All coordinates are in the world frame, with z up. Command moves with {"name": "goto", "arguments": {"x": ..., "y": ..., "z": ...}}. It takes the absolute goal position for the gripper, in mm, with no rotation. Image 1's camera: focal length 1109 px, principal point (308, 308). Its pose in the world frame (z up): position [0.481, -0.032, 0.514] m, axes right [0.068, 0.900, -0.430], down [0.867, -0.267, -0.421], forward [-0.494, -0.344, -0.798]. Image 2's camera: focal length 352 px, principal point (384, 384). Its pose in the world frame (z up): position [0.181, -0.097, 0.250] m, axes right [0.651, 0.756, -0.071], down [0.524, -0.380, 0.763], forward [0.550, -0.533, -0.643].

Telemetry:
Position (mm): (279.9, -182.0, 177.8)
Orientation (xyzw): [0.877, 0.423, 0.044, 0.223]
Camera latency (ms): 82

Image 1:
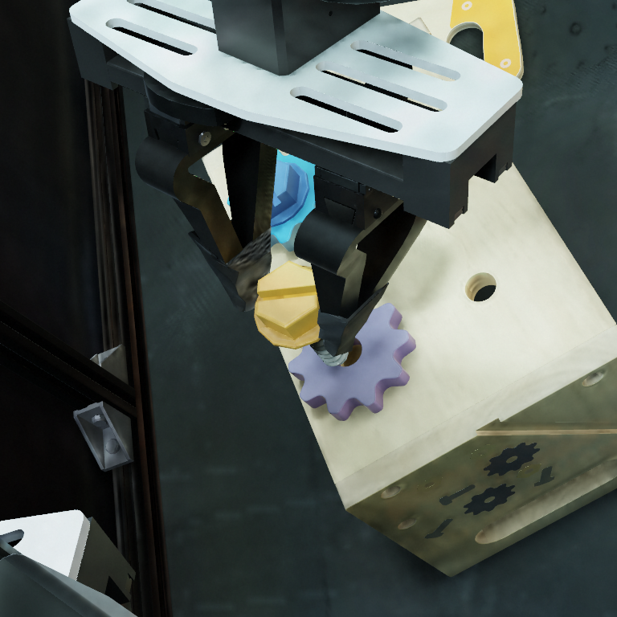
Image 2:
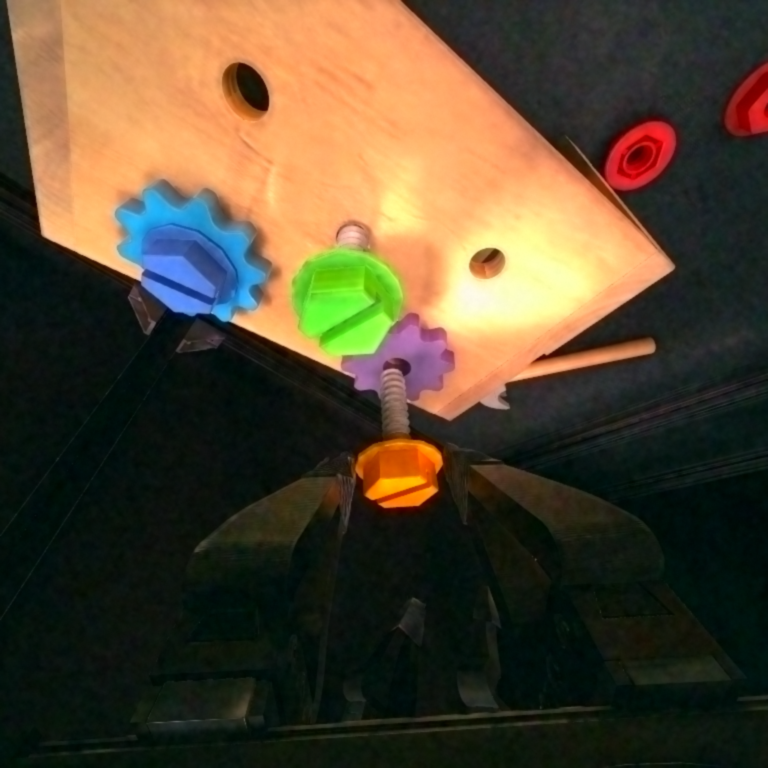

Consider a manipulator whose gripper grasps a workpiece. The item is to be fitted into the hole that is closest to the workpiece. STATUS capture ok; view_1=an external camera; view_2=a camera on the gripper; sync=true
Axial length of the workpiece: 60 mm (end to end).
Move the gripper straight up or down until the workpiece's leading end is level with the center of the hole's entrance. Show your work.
Now at (279.9, -182.0, 177.8)
Move by (0.0, 0.0, -2.0)
x: 279.9 + 0.0 = 279.9
y: -182.0 + 0.0 = -182.0
z: 177.8 - 2.0 = 175.8
Answer: {"name": "goto", "arguments": {"x": 279.9, "y": -182.0, "z": 175.8}}
